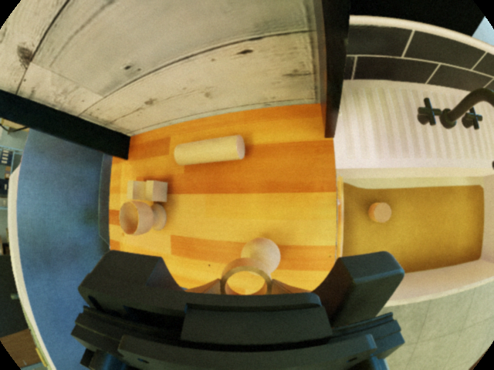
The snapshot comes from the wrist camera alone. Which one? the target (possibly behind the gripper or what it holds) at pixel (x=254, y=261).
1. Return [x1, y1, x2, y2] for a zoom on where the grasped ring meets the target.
[200, 240, 300, 340]
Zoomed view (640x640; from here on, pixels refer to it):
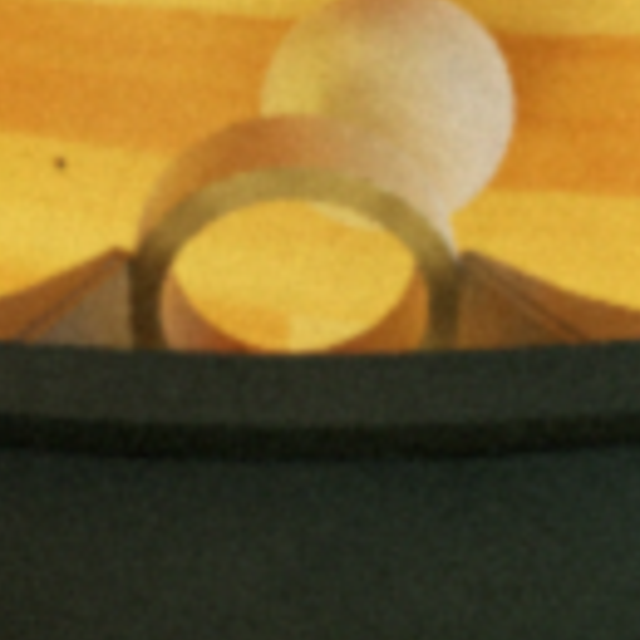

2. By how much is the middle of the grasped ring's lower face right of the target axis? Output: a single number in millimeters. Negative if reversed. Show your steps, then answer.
Leading end at [293, 252], target at [350, 140]
Gap along the axis ≈ 26.0 mm
Pushed straight on, it lands at [351, 195]
Its miss has a component of 1.1 px right
Scale that way ≈ 6.48 px/mm
Offset = 1.1 / 6.48 = 0.2 mm
Final answer: 0.2

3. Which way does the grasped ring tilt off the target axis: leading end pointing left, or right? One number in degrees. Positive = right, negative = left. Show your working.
Leading end at [293, 252]
10 mm back along its center line: [294, 291]
If it were straight, that would be at [266, 278]
The difference has a component of 25.4 px right
At about 7.69 px/mm, that's 25.4 / 7.69 = 3.3 mm
Its rear end leans asin(3.3 / 10) = 19° that way, so its leading end points left
Final answer: -19

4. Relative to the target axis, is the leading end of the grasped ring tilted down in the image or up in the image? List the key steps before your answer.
Leading end at [293, 252]
10 mm back along its center line: [294, 291]
If it were straight, that would be at [266, 278]
The difference has a component of 11.4 px down in the image
At about 7.2 px/mm, that's 11.4 / 7.2 = 1.6 mm
Its rear end leans asin(1.6 / 10) = 9° that way, so its leading end points up in the image
Final answer: Up

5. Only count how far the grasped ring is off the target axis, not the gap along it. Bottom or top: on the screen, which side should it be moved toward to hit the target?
top

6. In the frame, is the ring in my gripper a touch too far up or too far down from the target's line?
down
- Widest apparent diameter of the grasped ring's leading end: 313 px
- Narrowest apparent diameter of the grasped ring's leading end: 261 px
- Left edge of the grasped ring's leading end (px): [137, 257]
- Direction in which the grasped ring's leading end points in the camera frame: [-0.01, -0.06, 1.00]
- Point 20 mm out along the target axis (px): [307, 178]
